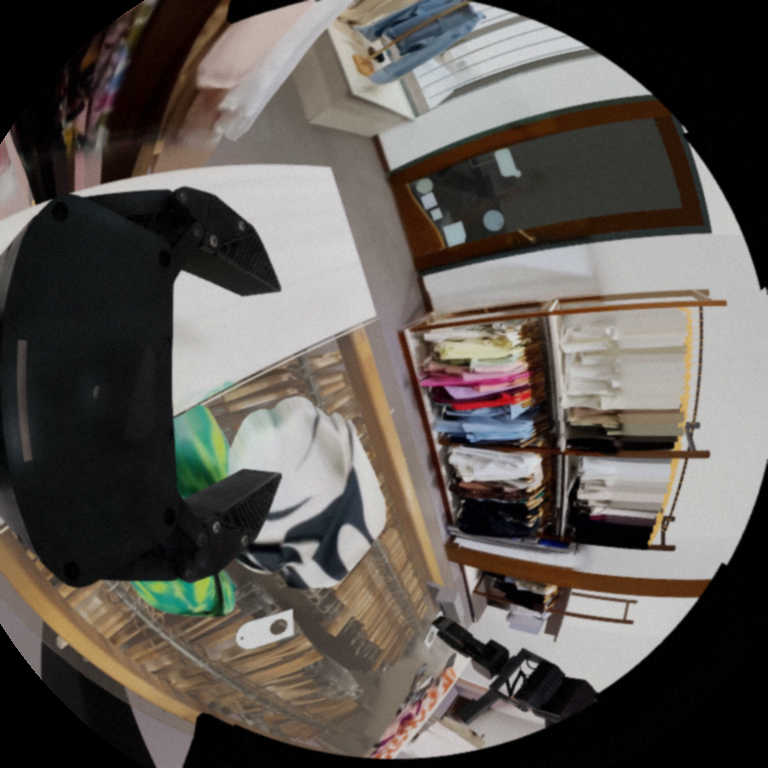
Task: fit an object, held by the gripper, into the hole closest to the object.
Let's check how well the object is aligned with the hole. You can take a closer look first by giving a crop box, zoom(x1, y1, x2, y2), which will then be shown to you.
zoom(360, 580, 460, 680)
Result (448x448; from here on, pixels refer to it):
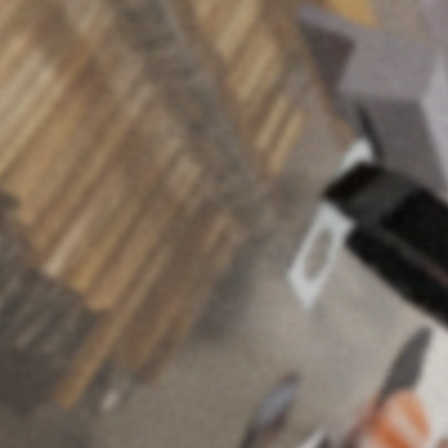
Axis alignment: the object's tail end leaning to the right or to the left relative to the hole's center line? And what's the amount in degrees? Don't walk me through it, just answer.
Left, 3°
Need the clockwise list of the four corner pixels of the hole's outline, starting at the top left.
(358, 110), (364, 111), (382, 156), (376, 155)
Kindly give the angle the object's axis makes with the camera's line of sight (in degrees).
66°
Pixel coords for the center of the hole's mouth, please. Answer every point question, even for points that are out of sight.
(370, 134)
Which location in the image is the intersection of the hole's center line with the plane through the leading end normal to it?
(369, 136)
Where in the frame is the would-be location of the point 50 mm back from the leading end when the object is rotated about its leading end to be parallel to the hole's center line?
(333, 230)
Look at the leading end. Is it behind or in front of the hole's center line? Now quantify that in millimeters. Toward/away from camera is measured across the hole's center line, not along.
Unclear from this view: somewhere between 0.0 mm and 24.0 mm behind. A closer look or another angle would help.
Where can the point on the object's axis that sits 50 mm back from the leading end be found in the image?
(328, 228)
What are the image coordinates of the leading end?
(368, 145)
